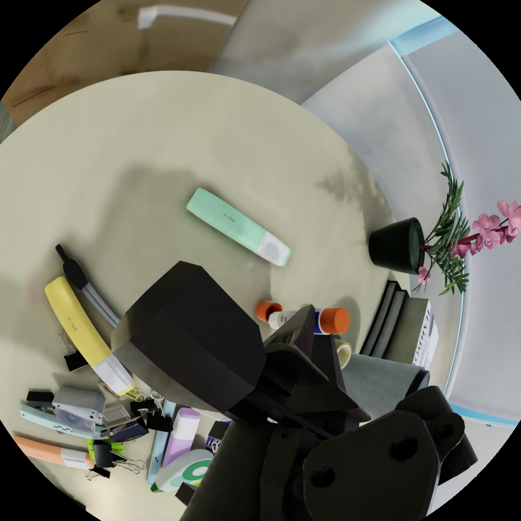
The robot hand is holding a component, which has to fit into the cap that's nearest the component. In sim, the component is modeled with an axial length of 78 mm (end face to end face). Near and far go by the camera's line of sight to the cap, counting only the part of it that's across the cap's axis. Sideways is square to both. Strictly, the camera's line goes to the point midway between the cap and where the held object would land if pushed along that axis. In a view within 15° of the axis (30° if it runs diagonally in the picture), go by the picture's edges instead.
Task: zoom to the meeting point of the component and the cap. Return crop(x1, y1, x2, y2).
crop(210, 280, 310, 380)
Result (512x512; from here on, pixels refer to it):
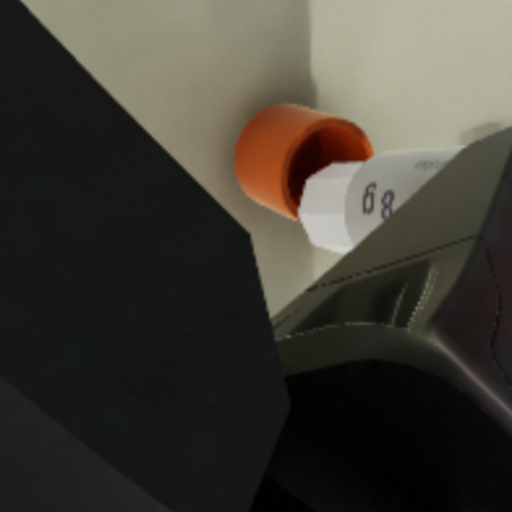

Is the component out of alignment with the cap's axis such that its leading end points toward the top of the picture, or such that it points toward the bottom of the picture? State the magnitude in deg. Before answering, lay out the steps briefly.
Leading end at (336, 208)
10 mm back along its center line: (368, 208)
If it were straight, that would be at (367, 220)
The difference has a component of 11.7 px toward the top of the picture
At about 5.58 px/mm, that's 11.7 / 5.58 = 2.1 mm
Its rear end leans asin(2.1 / 10) = 12° that way, so its leading end points toward the bottom of the picture
=> 12 deg down

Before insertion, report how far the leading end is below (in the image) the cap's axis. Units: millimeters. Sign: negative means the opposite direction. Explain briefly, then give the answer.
Leading end at (336, 208), cap at (329, 173)
Gap along the axis ≈ 4.2 mm
Pushed straight in, it lands at (323, 203)
Its miss has a component of 29.8 px toward the bottom of the picture
Scale that way ≈ 5.27 px/mm
Offset = 29.8 / 5.27 = 5.7 mm
=> 5.7
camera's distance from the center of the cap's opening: 20.5 cm
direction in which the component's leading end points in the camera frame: [-0.52, 0.22, 0.83]
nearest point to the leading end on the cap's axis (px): (341, 177)
